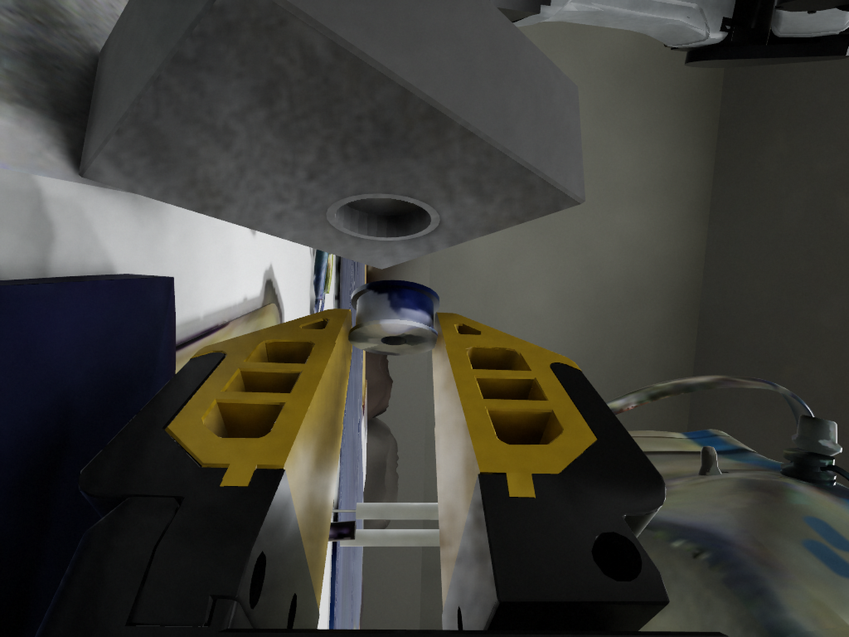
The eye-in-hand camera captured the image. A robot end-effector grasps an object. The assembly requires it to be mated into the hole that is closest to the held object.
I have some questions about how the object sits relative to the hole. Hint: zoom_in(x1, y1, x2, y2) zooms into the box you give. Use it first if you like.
zoom_in(260, 130, 510, 380)
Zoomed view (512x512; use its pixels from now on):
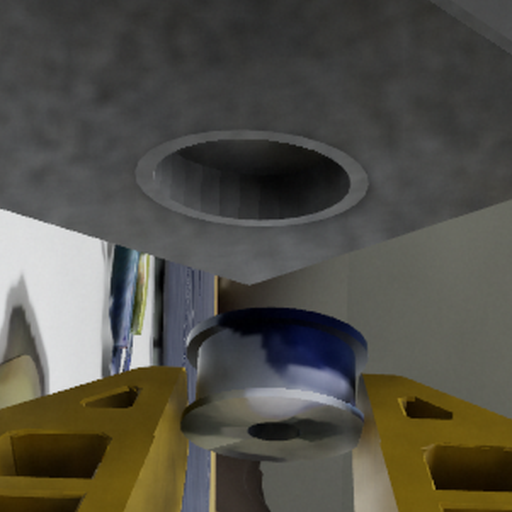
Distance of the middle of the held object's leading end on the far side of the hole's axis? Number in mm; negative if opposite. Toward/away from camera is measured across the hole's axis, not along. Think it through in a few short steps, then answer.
Leading end at (277, 348), hole at (252, 183)
Gap along the axis ≈ 19.3 mm
Pushed straight in, it lands at (281, 199)
Its miss has a component of 15.3 px to the far side
Scale that way ≈ 3.26 px/mm
Offset = 15.3 / 3.26 = 4.7 mm
Answer: +4.7
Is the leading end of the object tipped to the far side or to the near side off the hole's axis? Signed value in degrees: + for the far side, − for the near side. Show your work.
If it were straight, the object would be seen about 75° from end-on
It's seen about 65° from end-on
Its tail end leans 75 - 65 = 10° to the near side, so its leading end points to the far side
Answer: +10
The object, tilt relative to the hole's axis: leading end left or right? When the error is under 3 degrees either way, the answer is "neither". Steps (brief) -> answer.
Leading end at (277, 348)
10 mm back along its center line: (274, 425)
If it were straight, that would be at (275, 429)
The difference has a component of 1.6 px left
At about 8.45 px/mm, that's 1.6 / 8.45 = 0.2 mm
Its tail end leans asin(0.2 / 10) = 1° that way, so its leading end points right
Answer: neither
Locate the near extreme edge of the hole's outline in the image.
(252, 139)
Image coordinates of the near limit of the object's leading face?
(280, 307)
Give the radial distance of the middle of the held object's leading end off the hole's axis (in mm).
5.9
